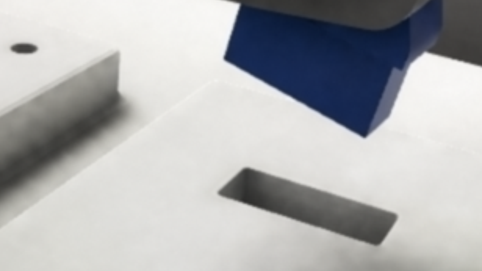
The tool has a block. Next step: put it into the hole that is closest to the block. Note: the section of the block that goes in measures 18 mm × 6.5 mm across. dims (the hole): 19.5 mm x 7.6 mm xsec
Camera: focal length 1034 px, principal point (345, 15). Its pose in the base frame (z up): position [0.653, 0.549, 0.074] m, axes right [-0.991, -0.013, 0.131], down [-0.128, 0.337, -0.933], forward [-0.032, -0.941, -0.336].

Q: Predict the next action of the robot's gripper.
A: Tilt the block's top 11° left and 5° away from the camera, pivoting on its bottom. Twist it 4° counterclockwise, as seen from its top. Shift the block 2 mm right. Then guide it straight in.

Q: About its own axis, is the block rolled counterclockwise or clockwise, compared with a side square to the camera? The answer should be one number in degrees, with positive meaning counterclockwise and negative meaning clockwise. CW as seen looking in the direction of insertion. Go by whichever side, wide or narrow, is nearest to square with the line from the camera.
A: -19

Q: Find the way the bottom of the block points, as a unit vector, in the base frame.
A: [0.18, -0.09, -0.98]

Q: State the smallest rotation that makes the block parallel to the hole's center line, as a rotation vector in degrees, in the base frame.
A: [5, 11, 0]

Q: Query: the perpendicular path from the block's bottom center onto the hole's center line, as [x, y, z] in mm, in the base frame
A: [-2.0, 0.3, 0.0]

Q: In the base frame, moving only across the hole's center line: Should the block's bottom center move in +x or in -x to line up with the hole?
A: -x
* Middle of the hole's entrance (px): (308, 203)
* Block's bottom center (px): (306, 88)
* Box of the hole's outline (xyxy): [216, 166, 400, 245]
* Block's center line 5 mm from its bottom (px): (320, 49)
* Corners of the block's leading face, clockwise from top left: (222, 59), (252, 42), (389, 116), (365, 138)
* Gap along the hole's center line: 14 mm
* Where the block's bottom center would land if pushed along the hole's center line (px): (291, 200)
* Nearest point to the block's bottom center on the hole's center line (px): (324, 91)
